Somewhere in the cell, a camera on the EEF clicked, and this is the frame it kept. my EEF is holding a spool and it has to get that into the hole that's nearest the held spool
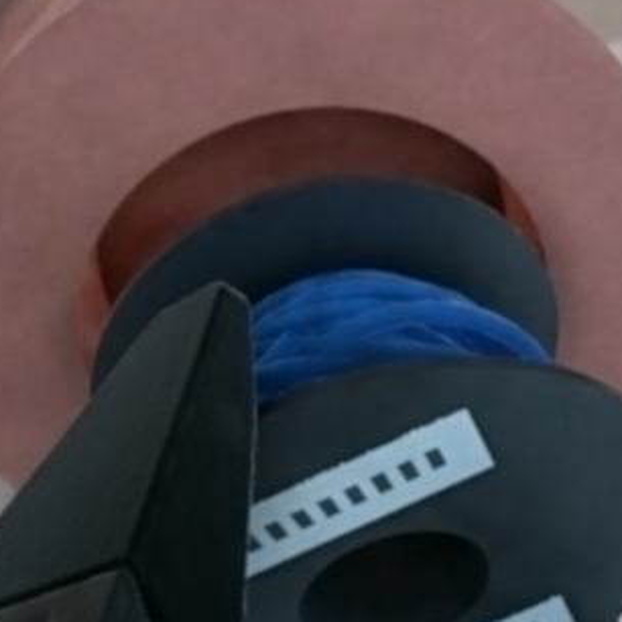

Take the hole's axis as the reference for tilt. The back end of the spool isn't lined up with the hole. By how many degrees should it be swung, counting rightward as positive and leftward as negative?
-4°
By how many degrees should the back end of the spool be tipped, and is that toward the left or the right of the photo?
4°, toward the left.
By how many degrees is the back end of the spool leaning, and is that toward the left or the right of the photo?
4°, toward the right.
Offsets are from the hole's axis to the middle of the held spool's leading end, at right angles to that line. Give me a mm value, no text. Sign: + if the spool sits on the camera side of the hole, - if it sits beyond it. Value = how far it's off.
-5.5
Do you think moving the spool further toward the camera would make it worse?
No
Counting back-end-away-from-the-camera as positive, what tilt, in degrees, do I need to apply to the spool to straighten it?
-6 degrees
